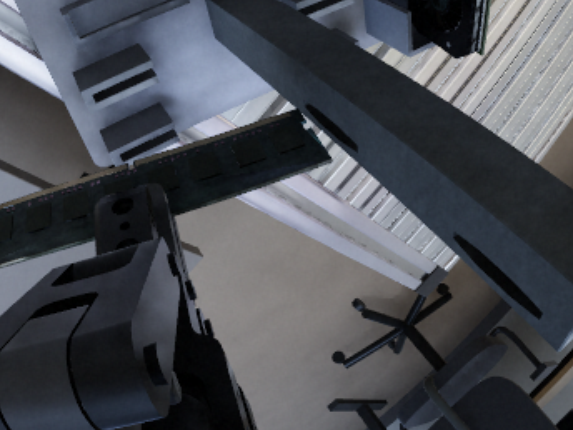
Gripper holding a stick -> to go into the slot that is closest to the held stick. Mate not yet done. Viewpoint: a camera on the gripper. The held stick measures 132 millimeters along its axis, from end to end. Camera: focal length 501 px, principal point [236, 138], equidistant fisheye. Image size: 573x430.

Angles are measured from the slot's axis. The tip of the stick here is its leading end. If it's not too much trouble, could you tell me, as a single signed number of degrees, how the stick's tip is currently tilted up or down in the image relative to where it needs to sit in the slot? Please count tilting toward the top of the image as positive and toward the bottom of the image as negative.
-8°
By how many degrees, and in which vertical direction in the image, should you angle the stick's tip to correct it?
8° up
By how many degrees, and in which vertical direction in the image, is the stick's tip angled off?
8° down
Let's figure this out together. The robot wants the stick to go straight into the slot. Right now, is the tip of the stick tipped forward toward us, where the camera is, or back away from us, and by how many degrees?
Forward toward us, 7 degrees.
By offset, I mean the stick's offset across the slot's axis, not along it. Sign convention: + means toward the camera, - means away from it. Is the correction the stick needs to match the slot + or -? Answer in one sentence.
The correction is -.
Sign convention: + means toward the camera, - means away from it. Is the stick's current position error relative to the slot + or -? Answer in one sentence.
The error is +.
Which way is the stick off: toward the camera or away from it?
Toward the camera, 4 mm.
